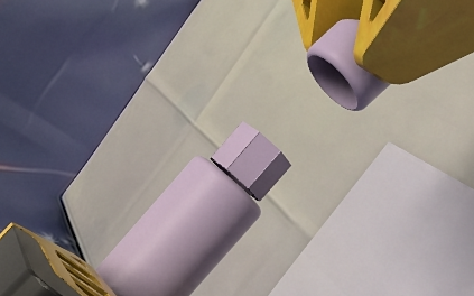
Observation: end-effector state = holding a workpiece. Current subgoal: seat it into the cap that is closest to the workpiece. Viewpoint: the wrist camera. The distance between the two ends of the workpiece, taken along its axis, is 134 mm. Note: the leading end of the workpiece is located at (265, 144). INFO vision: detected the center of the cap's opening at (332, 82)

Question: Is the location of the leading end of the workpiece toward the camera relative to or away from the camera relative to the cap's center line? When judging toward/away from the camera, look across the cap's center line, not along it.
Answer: toward

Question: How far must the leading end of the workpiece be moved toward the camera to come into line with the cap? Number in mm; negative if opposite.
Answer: -12

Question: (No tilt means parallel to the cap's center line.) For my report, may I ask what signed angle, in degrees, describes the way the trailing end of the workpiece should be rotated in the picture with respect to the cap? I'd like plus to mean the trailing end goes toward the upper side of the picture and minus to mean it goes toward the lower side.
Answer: +6°

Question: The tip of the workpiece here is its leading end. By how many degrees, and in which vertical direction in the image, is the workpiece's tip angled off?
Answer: 6° up

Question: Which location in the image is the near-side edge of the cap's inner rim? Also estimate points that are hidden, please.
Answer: (342, 73)

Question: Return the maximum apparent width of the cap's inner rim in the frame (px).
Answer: 69

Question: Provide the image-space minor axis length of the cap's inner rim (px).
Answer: 24

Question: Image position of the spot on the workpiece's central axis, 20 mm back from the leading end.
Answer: (210, 206)

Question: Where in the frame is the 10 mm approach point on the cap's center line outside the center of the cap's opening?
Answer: (304, 108)

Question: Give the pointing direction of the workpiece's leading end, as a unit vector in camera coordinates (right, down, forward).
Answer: [0.66, -0.75, -0.04]

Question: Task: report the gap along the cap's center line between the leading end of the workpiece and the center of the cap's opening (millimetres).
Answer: 26

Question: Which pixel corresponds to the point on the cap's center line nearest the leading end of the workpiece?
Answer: (259, 150)

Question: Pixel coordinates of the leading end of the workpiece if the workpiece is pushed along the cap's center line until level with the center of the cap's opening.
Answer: (345, 70)
